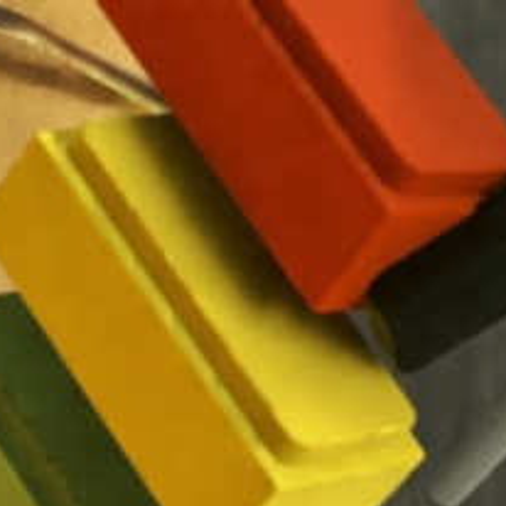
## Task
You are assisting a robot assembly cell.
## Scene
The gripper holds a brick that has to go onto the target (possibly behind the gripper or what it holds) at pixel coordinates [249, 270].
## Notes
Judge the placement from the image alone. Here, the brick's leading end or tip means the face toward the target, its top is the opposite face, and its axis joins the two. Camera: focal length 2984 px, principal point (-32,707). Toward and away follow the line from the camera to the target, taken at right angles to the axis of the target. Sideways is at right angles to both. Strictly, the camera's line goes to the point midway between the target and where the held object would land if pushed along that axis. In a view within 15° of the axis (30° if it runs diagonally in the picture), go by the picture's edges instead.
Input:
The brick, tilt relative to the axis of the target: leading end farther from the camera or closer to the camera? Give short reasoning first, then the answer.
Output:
If it were straight, the brick would be seen about 59° from end-on
It's seen about 61° from end-on
Its top leans 61 - 59 = 2° farther from the camera, so its leading end points closer to the camera
Answer: Closer
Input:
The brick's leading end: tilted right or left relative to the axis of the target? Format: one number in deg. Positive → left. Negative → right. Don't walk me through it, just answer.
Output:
-3
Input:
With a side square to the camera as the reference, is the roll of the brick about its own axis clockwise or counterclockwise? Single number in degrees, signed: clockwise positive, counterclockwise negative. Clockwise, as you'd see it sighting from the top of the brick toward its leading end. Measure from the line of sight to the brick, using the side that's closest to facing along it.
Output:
35
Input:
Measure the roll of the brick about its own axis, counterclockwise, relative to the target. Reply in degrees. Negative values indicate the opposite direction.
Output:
-5
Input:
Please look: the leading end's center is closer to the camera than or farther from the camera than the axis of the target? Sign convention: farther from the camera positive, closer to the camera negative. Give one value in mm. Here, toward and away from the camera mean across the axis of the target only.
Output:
19.8
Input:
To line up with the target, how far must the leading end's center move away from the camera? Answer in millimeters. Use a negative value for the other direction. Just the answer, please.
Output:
-19.8
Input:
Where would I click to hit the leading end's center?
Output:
(275,145)
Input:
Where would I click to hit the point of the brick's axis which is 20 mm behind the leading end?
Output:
(349,39)
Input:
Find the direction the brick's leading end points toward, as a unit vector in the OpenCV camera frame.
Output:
[-0.45, 0.61, 0.66]
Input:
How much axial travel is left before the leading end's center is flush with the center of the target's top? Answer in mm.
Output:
5.9 mm
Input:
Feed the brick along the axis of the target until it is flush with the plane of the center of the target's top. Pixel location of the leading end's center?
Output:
(252,174)
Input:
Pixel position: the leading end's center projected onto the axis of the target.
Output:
(272,242)
